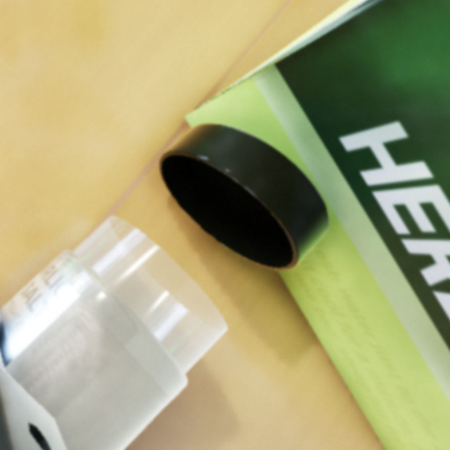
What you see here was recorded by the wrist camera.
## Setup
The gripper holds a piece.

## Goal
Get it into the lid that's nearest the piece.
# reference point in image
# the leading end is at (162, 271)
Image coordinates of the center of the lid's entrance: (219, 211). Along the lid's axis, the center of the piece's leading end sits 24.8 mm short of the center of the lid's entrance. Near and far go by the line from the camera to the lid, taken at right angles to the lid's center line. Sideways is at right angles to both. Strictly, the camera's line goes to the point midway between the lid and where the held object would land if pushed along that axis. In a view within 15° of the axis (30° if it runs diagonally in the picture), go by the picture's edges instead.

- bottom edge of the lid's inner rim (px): (285, 267)
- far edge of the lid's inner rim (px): (202, 228)
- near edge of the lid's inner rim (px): (243, 186)
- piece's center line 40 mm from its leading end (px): (50, 381)
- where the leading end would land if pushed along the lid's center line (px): (226, 207)
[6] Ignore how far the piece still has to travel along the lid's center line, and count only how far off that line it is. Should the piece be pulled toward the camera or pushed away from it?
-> pushed
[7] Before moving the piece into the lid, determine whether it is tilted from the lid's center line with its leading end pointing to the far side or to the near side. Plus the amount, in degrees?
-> 0 degrees
